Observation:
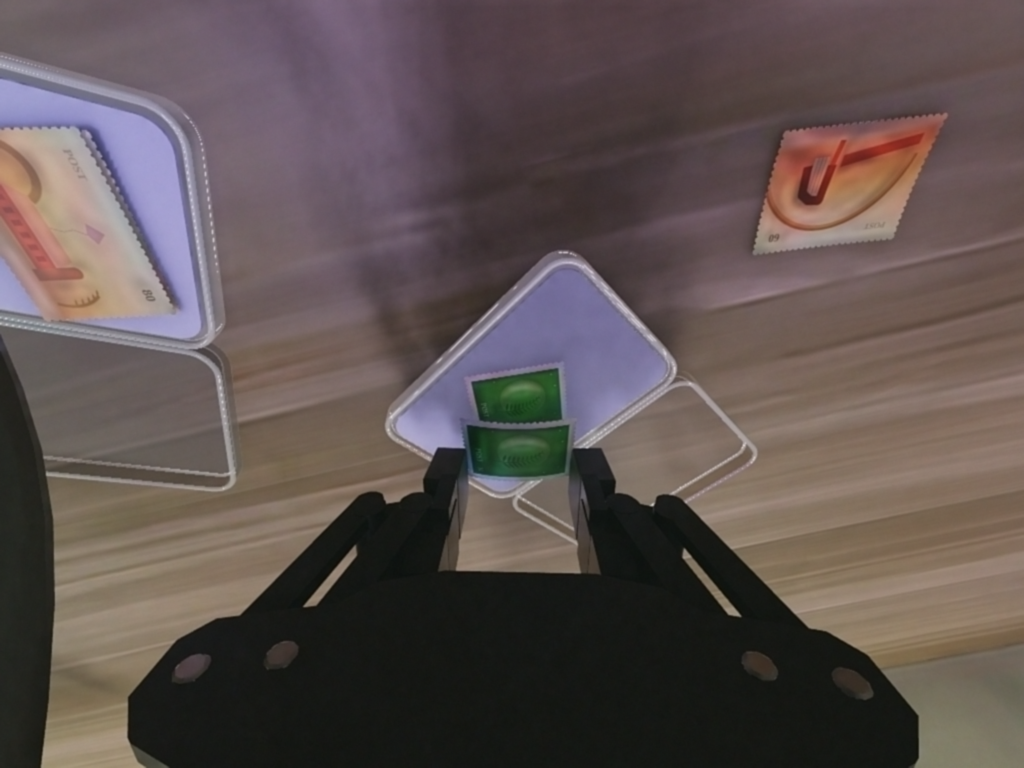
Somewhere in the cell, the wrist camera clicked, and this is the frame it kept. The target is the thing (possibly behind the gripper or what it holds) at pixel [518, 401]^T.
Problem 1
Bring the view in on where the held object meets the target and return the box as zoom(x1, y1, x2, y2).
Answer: zoom(410, 310, 610, 510)
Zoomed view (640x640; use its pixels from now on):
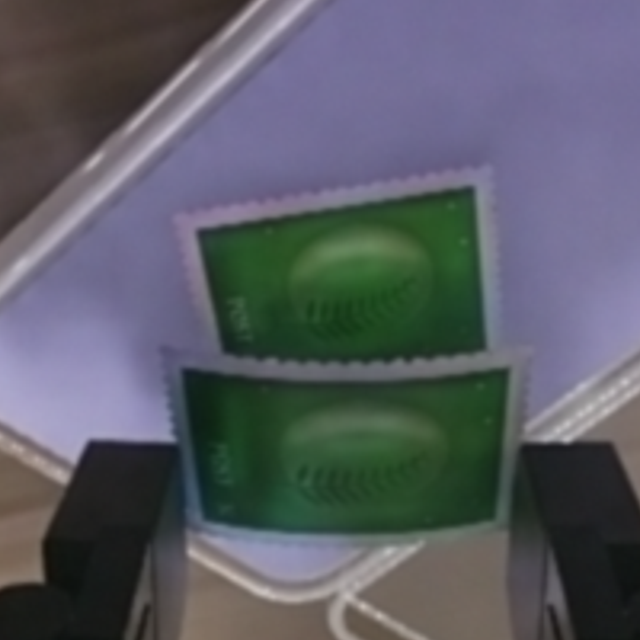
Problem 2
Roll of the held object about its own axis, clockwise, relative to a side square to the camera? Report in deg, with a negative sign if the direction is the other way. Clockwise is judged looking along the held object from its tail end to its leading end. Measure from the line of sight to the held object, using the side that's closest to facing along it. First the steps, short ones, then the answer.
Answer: Across its leading end, its midline runs from [173, 442] to [523, 440]
Square to the camera, that would run from [172, 440] to [523, 442]
So it's rolled about 1° counterclockwise
Answer: -1
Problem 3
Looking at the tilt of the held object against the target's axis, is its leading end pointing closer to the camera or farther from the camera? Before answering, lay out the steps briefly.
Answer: Leading end at [347, 441]
10 mm back along its center line: [347, 539]
If it were straight, that would be at [360, 530]
The difference has a component of 7.8 px farther from the camera
At about 8.39 px/mm, that's 7.8 / 8.39 = 0.9 mm
Its tail end leans asin(0.9 / 10) = 5° that way, so its leading end points closer to the camera
Answer: Closer
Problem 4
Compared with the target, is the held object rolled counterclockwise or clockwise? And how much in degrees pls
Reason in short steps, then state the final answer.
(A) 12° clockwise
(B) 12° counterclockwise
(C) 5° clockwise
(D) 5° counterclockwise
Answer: Across its leading end, its midline runs from [173, 442] to [523, 440]
Matched to the target, that would run from [175, 452] to [523, 430]
So it's rolled about 5° clockwise
Answer: C
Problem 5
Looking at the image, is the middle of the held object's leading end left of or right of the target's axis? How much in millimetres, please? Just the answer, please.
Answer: Left, 2.2 mm
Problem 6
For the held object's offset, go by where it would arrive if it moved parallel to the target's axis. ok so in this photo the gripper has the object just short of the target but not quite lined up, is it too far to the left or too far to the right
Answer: too far to the left
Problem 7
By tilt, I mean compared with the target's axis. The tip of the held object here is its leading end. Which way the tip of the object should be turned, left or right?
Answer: It should be turned to the left.
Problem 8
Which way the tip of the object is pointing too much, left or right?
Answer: It points too much to the right.
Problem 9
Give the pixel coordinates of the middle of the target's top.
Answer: [348, 292]
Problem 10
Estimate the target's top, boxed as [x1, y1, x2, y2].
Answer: [171, 163, 506, 408]
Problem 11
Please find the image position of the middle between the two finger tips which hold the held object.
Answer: [347, 514]
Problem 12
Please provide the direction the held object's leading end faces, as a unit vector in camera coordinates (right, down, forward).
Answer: [0.01, -0.68, 0.74]
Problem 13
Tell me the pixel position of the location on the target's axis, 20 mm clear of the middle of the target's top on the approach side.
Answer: [372, 438]
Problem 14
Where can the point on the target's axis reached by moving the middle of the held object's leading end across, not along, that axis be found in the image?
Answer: [372, 440]
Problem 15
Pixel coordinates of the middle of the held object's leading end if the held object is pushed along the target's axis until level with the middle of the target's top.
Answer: [326, 293]
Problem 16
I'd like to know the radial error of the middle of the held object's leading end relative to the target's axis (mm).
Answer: 2.2 mm
